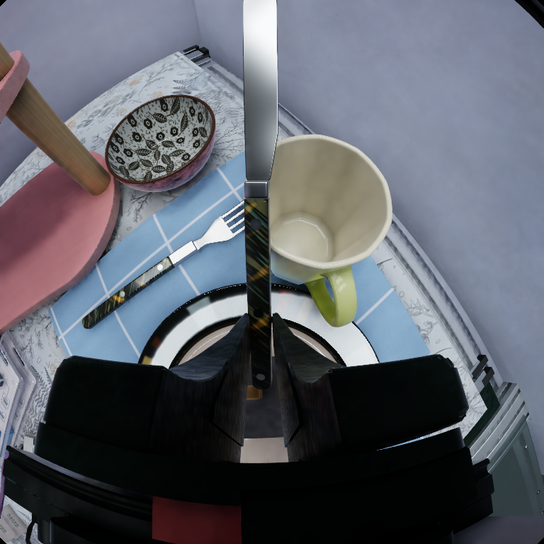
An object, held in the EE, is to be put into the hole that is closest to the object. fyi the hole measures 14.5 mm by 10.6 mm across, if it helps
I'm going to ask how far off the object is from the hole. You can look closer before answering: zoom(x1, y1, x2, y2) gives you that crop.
zoom(200, 300, 300, 400)
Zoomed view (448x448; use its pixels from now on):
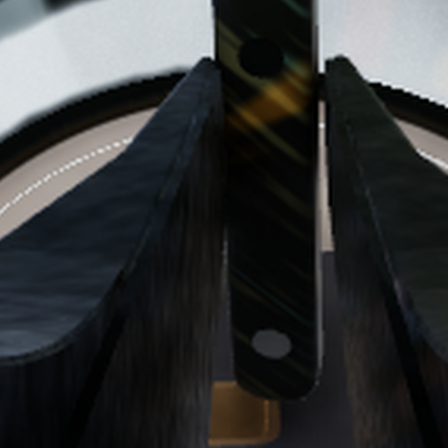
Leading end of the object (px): (278, 385)
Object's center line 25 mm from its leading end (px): (273, 258)
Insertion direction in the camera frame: [0.00, 0.93, 0.36]
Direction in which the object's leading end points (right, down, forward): [0.00, 0.93, 0.37]
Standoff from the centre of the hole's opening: 3.7 mm
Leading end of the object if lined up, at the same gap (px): (216, 396)
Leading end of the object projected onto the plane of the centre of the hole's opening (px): (279, 402)

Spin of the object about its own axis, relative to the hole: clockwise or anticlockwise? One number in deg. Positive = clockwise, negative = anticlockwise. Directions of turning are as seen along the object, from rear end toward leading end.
10

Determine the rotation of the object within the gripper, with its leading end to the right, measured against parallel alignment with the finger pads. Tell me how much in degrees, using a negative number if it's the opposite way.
0

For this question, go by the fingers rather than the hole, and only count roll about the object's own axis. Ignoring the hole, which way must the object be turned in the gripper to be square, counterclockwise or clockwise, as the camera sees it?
It must be turned counterclockwise in the gripper.

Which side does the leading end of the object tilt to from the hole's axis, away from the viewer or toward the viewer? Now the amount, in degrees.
1° away

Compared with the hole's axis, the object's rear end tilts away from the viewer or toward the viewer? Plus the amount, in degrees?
1° toward

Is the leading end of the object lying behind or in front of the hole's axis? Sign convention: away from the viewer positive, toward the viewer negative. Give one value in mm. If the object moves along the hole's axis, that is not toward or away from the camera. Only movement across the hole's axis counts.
1.7

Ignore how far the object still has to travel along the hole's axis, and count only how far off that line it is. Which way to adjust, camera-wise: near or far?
Near.
